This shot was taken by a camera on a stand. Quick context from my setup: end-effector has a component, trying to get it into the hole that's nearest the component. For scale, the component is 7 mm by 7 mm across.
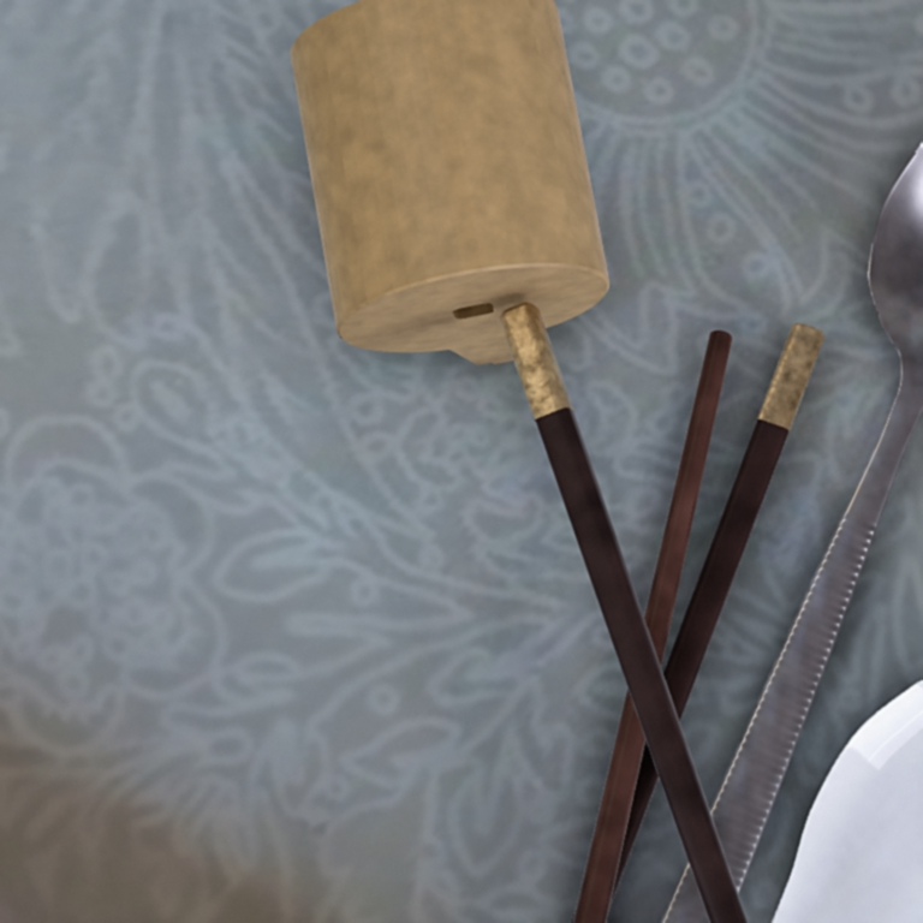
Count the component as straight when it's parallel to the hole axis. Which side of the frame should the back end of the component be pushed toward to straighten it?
Left
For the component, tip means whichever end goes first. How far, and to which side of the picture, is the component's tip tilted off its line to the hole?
8° to the left
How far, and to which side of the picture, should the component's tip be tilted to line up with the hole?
8° to the right
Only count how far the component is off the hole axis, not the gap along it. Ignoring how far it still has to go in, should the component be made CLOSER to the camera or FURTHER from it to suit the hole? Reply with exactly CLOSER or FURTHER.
FURTHER
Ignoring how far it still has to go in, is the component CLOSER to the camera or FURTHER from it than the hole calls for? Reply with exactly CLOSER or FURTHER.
CLOSER
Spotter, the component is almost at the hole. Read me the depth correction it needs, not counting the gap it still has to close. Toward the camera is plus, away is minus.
-5 mm
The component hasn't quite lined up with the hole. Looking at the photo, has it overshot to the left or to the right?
It has overshot to the right.
